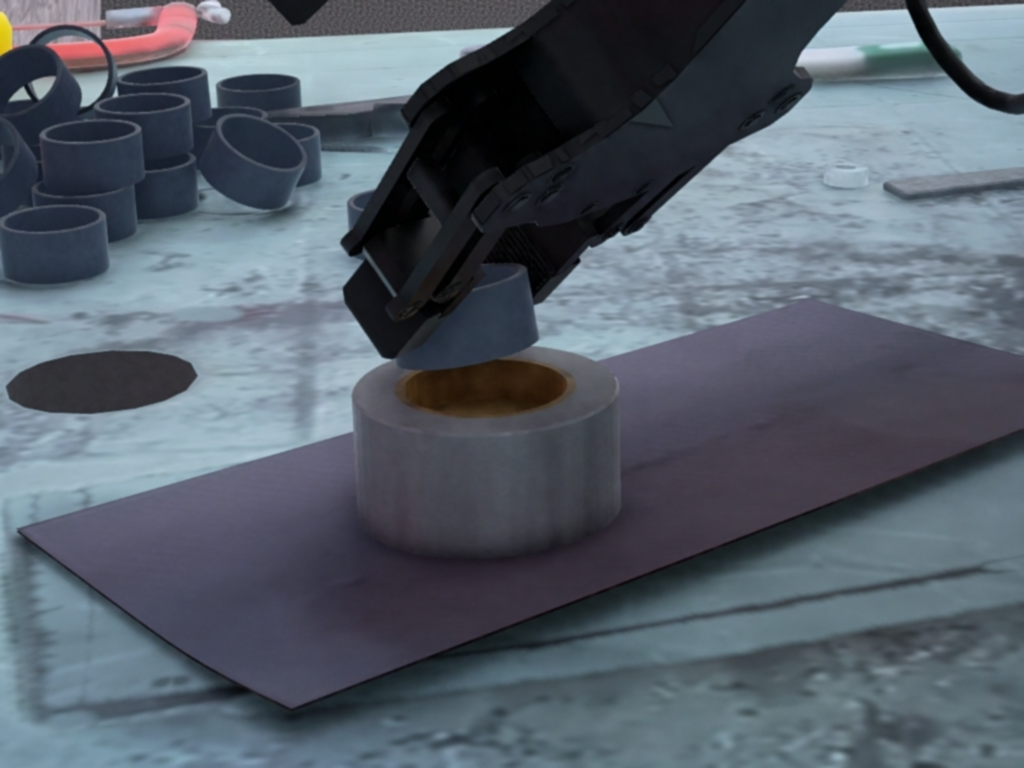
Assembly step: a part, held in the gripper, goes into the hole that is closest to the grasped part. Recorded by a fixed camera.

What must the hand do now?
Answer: Tilt the part's top 8° to the right and 7° nearer to the camera, pivoting on its leading end. Move the part 3 mm to the right and 8 mm nearer to the camera. Then guide it straight in.
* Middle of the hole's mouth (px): (485, 386)
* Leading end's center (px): (467, 350)
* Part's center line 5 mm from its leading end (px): (463, 326)
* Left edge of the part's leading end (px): (395, 363)
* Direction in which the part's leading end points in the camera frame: [0.18, 0.96, 0.22]
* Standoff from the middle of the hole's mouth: 5 mm
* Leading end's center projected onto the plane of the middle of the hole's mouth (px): (468, 373)
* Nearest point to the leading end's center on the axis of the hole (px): (484, 362)
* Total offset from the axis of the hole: 9 mm
